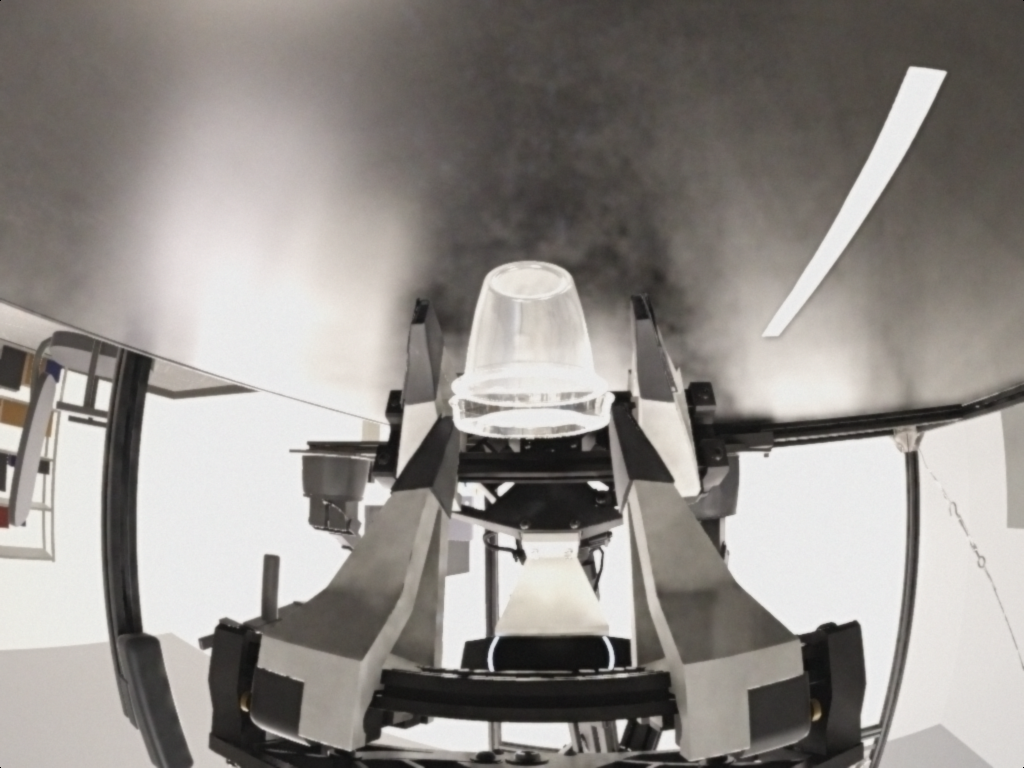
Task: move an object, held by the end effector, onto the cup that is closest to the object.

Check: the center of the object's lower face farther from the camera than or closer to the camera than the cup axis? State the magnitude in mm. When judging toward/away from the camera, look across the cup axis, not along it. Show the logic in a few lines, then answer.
Leading end at [531, 402], cup at [529, 393]
Gap along the axis ≈ 2.4 mm
Pushed straight on, it lands at [531, 394]
Its miss has a component of 1.7 px farther from the camera
Scale that way ≈ 0.72 px/mm
Offset = 1.7 / 0.72 = 2.4 mm
So: farther, 2.4 mm

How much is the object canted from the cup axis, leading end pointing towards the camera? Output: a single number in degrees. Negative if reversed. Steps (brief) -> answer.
If it were straight, the object would be seen about 79° from end-on
It's seen about 79° from end-on
Its back end leans 79 - 79 = 0°
So: 0

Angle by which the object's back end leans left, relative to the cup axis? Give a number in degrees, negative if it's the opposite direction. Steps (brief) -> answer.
Leading end at [531, 402]
10 mm back along its center line: [532, 437]
If it were straight, that would be at [531, 437]
The difference has a component of 0.7 px right
At about 3.52 px/mm, that's 0.7 / 3.52 = 0.2 mm
Its back end leans asin(0.2 / 10) = 1° that way, so its leading end points left
So: -1

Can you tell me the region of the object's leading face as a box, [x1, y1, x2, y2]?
[449, 382, 614, 416]

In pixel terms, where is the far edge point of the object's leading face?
[531, 416]

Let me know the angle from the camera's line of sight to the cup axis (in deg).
78°

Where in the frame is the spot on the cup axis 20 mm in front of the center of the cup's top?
[529, 463]

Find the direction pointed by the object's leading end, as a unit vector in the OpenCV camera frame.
[-0.02, -0.97, 0.24]

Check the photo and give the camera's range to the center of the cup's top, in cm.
12.5 cm
